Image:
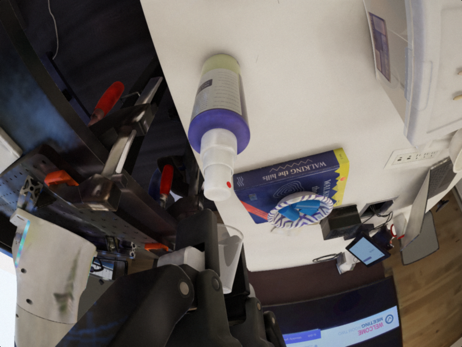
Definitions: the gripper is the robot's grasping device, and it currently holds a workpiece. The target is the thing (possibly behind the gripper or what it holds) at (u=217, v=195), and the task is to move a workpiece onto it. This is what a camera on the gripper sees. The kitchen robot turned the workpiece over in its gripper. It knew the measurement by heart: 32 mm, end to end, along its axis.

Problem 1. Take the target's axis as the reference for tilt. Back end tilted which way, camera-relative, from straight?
Toward the camera.
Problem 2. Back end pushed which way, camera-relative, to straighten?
Away from the camera.
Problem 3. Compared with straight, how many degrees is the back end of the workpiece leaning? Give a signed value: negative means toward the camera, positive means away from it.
-8.1°
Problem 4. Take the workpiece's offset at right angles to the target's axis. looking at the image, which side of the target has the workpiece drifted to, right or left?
right
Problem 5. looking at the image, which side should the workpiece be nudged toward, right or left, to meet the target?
left
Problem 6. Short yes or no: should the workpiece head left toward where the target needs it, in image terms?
Yes
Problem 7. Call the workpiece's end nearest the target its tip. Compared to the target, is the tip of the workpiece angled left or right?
Right.
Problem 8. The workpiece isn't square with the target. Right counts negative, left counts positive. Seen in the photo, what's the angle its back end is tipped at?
7.9°
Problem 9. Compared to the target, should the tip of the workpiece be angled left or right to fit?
Left.
